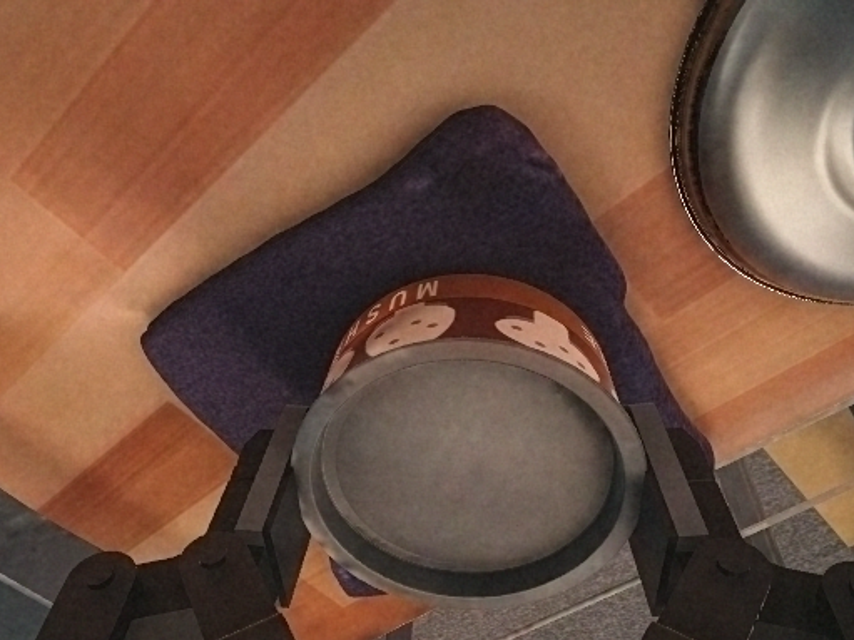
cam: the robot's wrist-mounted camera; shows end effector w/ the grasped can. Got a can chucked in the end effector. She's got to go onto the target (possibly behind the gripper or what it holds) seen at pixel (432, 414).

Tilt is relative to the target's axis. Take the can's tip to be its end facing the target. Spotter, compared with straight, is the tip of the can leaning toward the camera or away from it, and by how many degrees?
Away from the camera, 4°

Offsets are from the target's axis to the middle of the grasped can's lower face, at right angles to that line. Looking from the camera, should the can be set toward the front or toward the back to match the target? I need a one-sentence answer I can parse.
It should be set toward the back.

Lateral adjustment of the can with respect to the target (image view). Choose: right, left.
Left
